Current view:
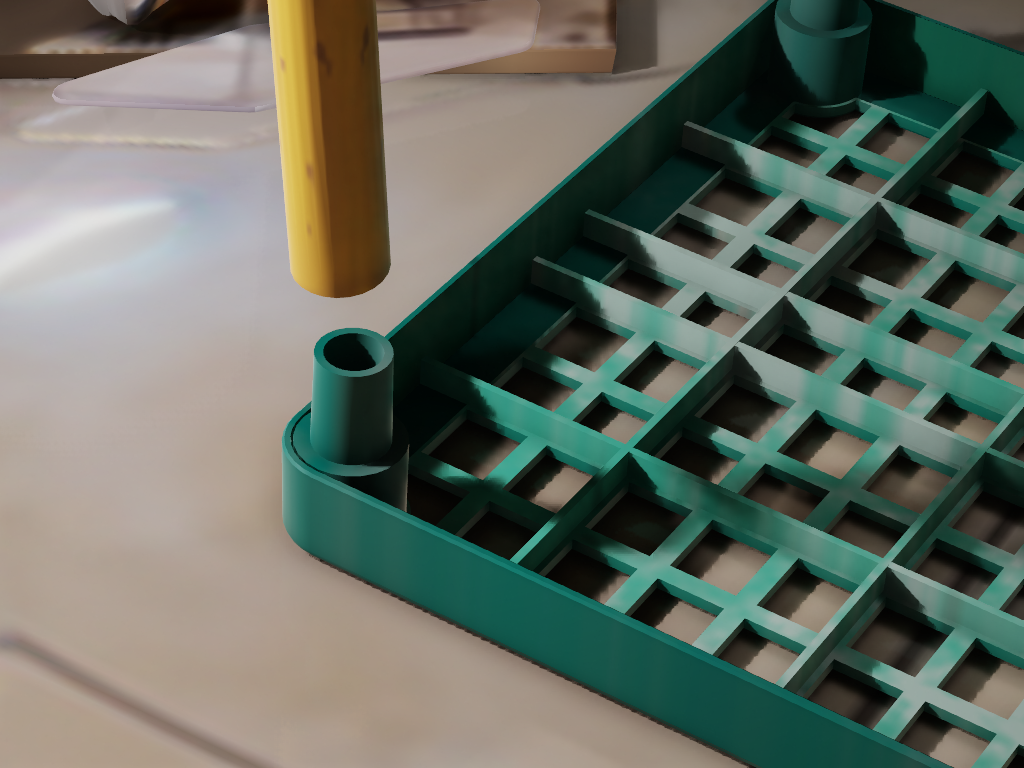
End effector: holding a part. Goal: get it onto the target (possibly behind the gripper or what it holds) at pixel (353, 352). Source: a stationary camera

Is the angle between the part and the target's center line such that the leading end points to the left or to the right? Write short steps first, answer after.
Leading end at (340, 263)
50 mm back along its center line: (326, 61)
If it were straight, that would be at (346, 46)
The difference has a component of 19.6 px to the left
At about 5.45 px/mm, that's 19.6 / 5.45 = 3.6 mm
Its upper end leans asin(3.6 / 50) = 4° that way, so its leading end points to the right
=> Right
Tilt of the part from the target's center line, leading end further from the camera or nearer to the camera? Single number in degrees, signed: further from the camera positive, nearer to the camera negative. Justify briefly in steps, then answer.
If it were straight, the part would be seen about 53° from end-on
It's seen about 48° from end-on
Its upper end leans 53 - 48 = 5° nearer to the camera, so its leading end points further from the camera
=> 5
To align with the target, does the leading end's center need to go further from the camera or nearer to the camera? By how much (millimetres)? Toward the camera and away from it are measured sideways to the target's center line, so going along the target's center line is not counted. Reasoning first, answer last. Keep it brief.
Leading end at (340, 263), target at (353, 352)
Gap along the axis ≈ 16.0 mm
Pushed straight on, it lands at (338, 329)
Its miss has a component of 22.4 px further from the camera
Scale that way ≈ 3.14 px/mm
Offset = 22.4 / 3.14 = 7.1 mm
=> 7.1 mm nearer
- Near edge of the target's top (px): (353, 377)
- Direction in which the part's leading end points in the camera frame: [0.02, 0.72, 0.69]
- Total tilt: 7°
